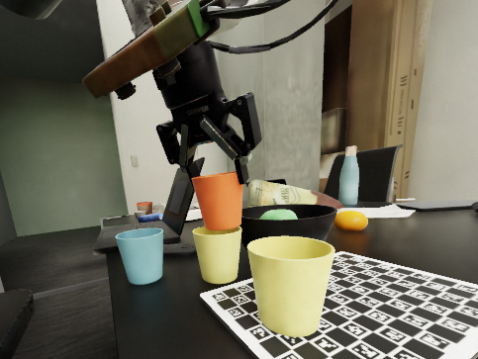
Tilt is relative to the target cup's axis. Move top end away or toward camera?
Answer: away
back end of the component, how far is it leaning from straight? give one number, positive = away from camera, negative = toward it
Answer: -4°
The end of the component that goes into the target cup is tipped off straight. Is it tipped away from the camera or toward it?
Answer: away
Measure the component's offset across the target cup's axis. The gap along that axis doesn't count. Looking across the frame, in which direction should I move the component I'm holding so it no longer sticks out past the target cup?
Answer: To the left.
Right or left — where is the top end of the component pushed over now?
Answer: It is pushed over to the left.
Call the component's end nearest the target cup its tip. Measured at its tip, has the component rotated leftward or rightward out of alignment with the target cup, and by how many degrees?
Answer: Rightward, 3°
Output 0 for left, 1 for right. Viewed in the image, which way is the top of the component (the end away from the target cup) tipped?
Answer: 0
